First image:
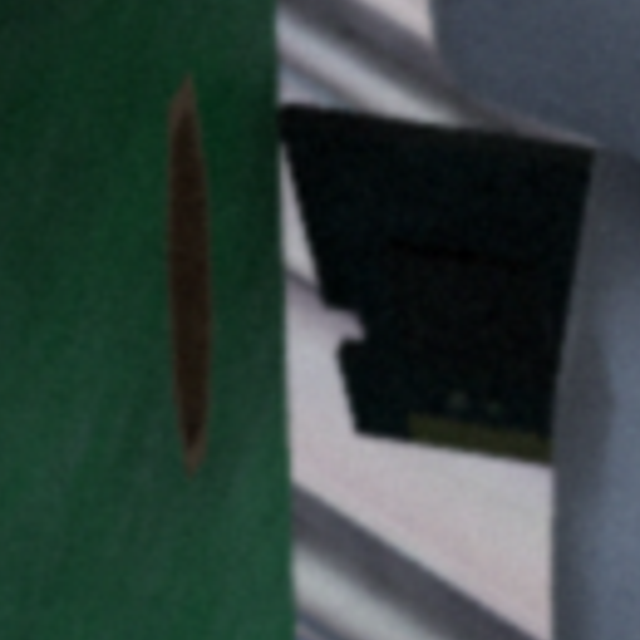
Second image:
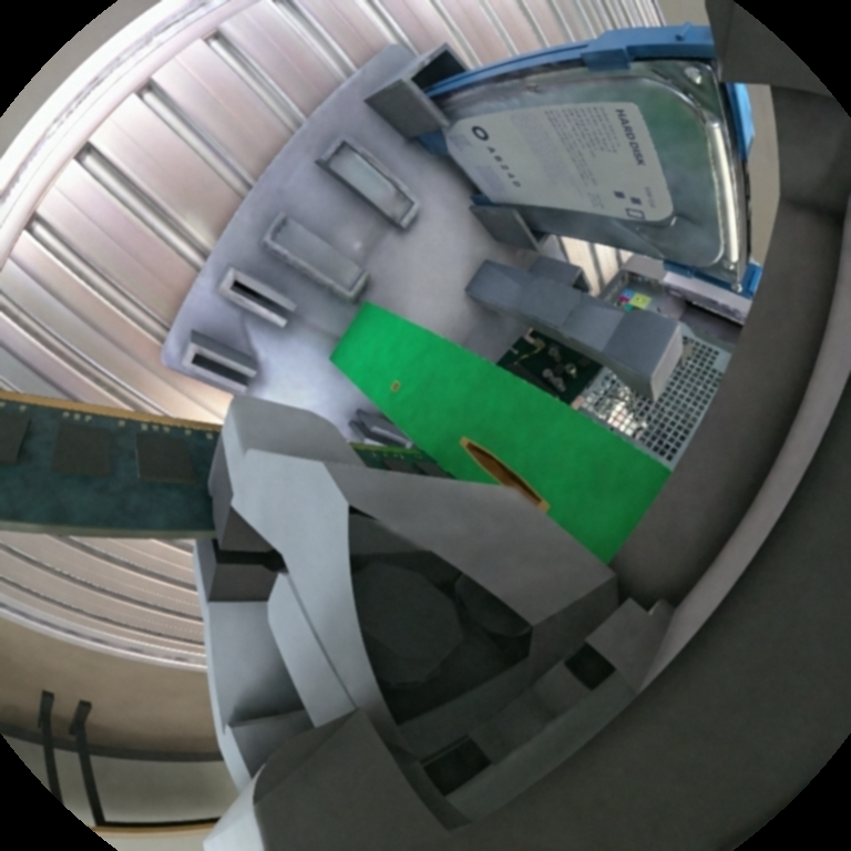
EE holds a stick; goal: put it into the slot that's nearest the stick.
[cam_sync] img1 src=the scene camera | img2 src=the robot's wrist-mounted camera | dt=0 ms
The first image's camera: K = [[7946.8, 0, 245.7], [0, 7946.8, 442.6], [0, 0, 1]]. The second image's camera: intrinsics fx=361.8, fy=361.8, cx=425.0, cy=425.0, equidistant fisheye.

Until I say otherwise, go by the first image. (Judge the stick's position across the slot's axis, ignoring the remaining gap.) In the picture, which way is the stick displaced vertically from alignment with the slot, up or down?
Up
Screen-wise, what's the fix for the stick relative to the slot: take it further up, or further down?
Take it further down on the screen.
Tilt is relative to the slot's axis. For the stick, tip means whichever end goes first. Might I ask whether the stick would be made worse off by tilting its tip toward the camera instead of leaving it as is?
No
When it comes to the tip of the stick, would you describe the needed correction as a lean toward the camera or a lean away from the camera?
Toward
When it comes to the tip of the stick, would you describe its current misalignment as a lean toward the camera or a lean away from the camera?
Away
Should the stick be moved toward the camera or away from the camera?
toward the camera
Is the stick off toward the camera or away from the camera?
away from the camera
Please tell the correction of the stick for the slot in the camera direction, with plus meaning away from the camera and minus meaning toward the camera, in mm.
-14.5 mm
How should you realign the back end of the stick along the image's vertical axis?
Tilt it down
